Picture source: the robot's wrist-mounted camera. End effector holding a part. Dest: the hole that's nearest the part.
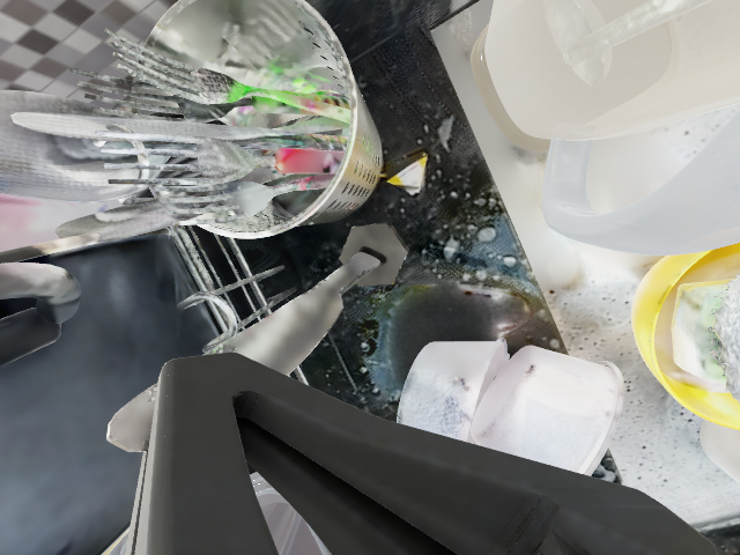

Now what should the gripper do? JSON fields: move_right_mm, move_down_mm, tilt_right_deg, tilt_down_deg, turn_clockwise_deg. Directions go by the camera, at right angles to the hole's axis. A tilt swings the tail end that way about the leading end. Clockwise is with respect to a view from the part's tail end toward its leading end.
{"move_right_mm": -1.3, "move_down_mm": 1.4, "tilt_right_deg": 0, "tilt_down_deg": -1, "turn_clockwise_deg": 0}
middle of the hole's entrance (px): x=372, y=255
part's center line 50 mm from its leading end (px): x=357, y=268
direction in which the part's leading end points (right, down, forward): [0.16, -0.20, 0.97]
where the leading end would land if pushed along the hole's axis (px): x=374, y=254
